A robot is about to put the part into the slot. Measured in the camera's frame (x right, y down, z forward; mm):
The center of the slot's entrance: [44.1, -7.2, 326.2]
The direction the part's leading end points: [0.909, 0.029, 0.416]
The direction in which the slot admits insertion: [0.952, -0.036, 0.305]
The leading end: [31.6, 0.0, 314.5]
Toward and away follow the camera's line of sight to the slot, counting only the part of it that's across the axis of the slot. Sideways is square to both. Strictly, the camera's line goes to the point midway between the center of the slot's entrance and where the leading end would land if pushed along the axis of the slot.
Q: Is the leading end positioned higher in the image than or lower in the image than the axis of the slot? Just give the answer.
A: Lower
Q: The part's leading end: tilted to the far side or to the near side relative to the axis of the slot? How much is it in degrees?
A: Far side, 7 deg
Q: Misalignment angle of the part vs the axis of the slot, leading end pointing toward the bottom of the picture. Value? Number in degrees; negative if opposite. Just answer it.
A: 4
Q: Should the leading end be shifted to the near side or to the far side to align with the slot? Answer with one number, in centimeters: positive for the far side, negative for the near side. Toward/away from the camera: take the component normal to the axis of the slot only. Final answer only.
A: 0.73
